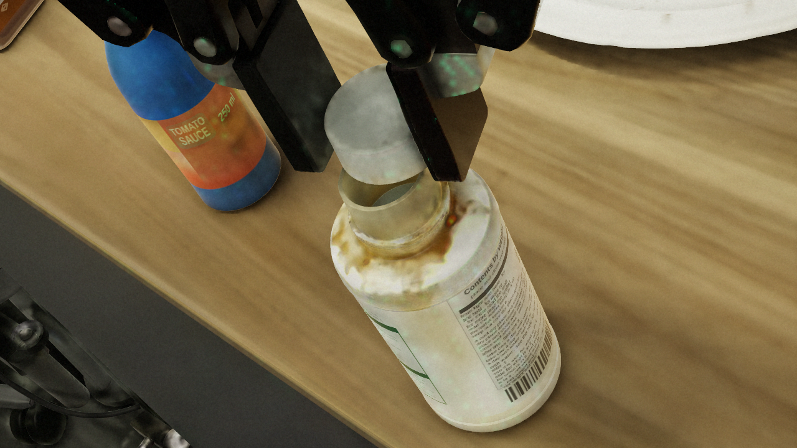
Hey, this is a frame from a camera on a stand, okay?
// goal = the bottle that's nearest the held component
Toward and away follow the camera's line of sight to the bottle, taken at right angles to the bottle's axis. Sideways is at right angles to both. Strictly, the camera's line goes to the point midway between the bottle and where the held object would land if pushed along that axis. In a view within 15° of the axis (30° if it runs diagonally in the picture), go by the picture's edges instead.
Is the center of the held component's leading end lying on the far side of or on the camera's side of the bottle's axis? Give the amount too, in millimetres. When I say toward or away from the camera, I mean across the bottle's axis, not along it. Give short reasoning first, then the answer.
Lower end at [395, 138], bottle at [380, 172]
Gap along the axis ≈ 5.0 mm
Pushed straight on, it lands at [402, 152]
Its miss has a component of 8.4 px away from the camera
Scale that way ≈ 3.12 px/mm
Offset = 8.4 / 3.12 = 2.7 mm
So: far side, 2.7 mm
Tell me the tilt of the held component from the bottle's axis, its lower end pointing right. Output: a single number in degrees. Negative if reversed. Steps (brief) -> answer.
Lower end at [395, 138]
10 mm back along its center line: [380, 109]
If it were straight, that would be at [380, 109]
The difference has a component of 0.1 px left
At about 4.54 px/mm, that's 0.1 / 4.54 = 0.0 mm
Its upper end leans asin(0.0 / 10) = 0° that way
So: 0
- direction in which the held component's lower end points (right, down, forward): [0.33, 0.58, 0.75]
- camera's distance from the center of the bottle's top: 26.3 cm
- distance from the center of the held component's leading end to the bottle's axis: 7.1 mm
